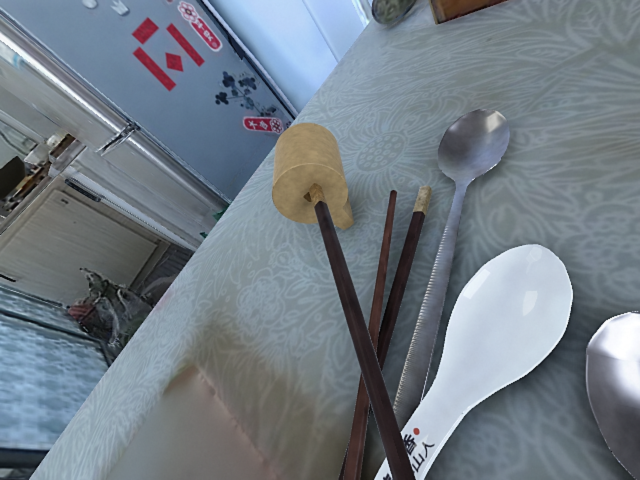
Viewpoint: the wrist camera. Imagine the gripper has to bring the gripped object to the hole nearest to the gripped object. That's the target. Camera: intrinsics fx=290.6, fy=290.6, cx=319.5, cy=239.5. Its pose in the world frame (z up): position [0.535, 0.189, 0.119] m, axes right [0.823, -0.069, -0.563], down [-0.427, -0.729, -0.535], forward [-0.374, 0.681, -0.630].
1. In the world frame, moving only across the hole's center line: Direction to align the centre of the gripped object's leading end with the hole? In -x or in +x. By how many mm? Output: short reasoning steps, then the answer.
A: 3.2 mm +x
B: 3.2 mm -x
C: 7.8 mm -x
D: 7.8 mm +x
Move right ≈ -3.7 mm, along [0.85, 0.00, -0.52]
Move away from the camera ≈ 8.9 mm, along [-0.52, 0.00, -0.85]
x: -3.7 × 0.85 + 8.9 × -0.52 = -7.8 mm
Answer: C
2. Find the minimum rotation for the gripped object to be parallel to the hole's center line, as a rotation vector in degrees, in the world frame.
[2, 0, -8]
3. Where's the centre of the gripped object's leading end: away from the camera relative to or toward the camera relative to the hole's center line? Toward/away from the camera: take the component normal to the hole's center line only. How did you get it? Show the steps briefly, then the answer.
Leading end at [315, 187], hole at [310, 196]
Gap along the axis ≈ 2.5 mm
Pushed straight in, it lands at [314, 185]
Its miss has a component of 10.6 px toward the camera
Scale that way ≈ 1.18 px/mm
Offset = 10.6 / 1.18 = 9.0 mm
Answer: toward
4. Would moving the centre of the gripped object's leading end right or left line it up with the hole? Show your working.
Leading end at [315, 187], hole at [310, 196]
Gap along the axis ≈ 2.5 mm
Pushed straight in, it lands at [314, 185]
Its miss has a component of 5.4 px right
Scale that way ≈ 1.47 px/mm
Offset = 5.4 / 1.47 = 3.7 mm
Answer: left
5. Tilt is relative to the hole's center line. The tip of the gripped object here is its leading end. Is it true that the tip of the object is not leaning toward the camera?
Yes
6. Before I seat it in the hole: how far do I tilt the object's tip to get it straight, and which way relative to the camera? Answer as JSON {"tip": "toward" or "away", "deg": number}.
{"tip": "toward", "deg": 6}
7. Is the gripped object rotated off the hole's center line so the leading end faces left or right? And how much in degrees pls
left, 6°
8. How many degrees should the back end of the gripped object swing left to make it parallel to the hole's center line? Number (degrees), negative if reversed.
+6
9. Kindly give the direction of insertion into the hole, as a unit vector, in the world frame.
[0.00, 1.00, 0.00]
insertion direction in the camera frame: [-0.07, -0.73, 0.68]
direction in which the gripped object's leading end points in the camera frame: [-0.17, -0.64, 0.75]
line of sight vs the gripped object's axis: 32°
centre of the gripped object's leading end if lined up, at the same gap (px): [310, 198]
